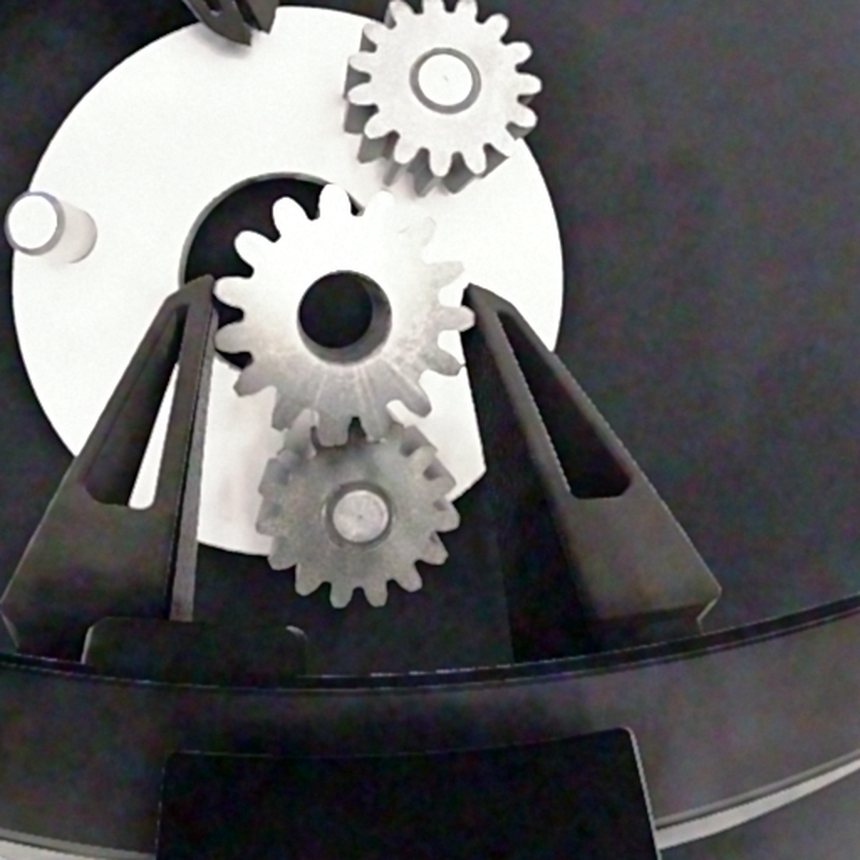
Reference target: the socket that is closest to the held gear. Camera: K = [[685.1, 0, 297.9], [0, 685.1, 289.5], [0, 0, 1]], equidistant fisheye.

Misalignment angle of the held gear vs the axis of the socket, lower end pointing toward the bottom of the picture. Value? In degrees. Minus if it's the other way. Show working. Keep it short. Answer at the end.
Lower end at (334, 310)
20 mm back along its center line: (341, 315)
If it were straight, that would be at (338, 309)
The difference has a component of 5.3 px toward the bottom of the picture
At about 5.99 px/mm, that's 5.3 / 5.99 = 0.9 mm
Its rear end leans asin(0.9 / 20) = 3° that way, so its lower end points toward the top of the picture
So: -3
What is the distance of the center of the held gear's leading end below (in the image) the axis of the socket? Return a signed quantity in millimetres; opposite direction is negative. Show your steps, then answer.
Lower end at (334, 310), socket at (282, 275)
Gap along the axis ≈ 26.7 mm
Pushed straight in, it lands at (331, 311)
Its miss has a component of 35.7 px toward the bottom of the picture
Scale that way ≈ 4.25 px/mm
Offset = 35.7 / 4.25 = 8.4 mm
So: +8.4
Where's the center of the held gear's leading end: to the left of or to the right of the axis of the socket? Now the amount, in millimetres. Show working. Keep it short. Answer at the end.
Lower end at (334, 310), socket at (282, 275)
Gap along the axis ≈ 26.7 mm
Pushed straight in, it lands at (331, 311)
Its miss has a component of 49.1 px right
Scale that way ≈ 4.25 px/mm
Offset = 49.1 / 4.25 = 11.6 mm
So: right, 11.6 mm
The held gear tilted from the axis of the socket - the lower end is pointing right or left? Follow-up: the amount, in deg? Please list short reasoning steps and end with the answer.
Lower end at (334, 310)
20 mm back along its center line: (341, 315)
If it were straight, that would be at (338, 309)
The difference has a component of 3.6 px right
At about 5.99 px/mm, that's 3.6 / 5.99 = 0.6 mm
Its rear end leans asin(0.6 / 20) = 2° that way, so its lower end points left
So: left, 2°
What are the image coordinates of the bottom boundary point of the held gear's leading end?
(334, 417)
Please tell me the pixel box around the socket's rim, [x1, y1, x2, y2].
[178, 171, 388, 380]
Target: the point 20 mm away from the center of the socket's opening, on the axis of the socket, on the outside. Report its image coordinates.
(277, 270)
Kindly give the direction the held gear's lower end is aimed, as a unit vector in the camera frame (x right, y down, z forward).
[-0.01, -0.01, 1.00]
